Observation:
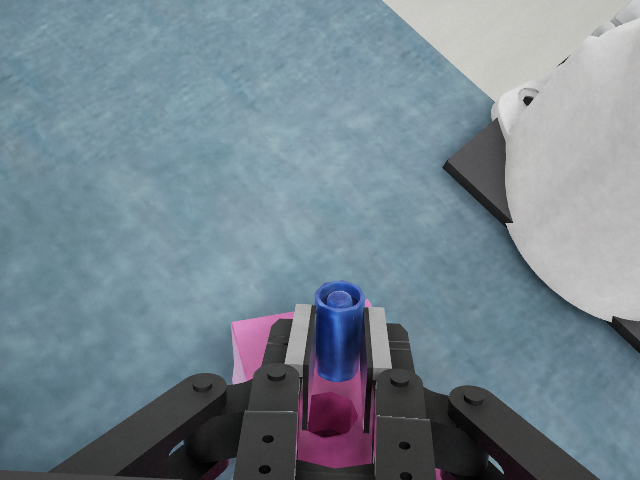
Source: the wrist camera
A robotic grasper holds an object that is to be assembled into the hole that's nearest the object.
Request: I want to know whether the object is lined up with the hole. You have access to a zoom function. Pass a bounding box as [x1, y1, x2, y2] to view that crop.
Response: [190, 270, 400, 480]
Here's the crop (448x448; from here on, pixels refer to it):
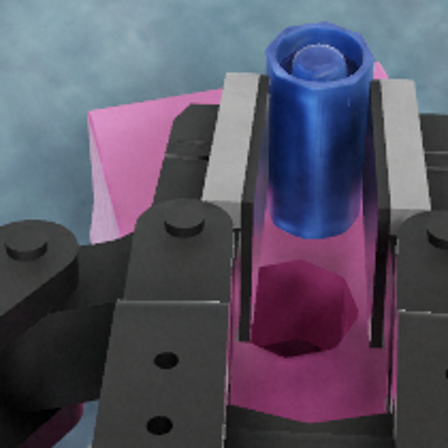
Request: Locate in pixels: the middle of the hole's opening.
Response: (293, 306)
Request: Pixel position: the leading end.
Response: (313, 206)
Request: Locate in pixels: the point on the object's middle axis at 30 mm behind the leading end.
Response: (319, 59)
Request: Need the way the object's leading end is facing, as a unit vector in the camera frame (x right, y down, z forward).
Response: [-0.02, 0.84, 0.54]
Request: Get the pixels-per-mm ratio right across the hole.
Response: 6.3
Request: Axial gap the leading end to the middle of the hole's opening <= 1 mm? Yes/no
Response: no
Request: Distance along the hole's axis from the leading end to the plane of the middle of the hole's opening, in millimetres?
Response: 11.8 mm
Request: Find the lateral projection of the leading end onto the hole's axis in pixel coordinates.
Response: (294, 252)
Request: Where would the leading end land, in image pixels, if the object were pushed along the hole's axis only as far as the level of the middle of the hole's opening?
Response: (311, 259)
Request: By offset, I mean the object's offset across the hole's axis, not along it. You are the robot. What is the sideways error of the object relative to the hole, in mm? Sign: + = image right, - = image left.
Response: +2.8 mm
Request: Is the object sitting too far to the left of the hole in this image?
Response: No
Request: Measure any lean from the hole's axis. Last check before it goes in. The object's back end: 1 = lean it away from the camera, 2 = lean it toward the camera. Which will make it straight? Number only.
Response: 1
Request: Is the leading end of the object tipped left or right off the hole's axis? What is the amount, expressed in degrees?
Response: left, 1 degree
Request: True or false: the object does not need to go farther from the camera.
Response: True
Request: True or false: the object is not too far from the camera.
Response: False
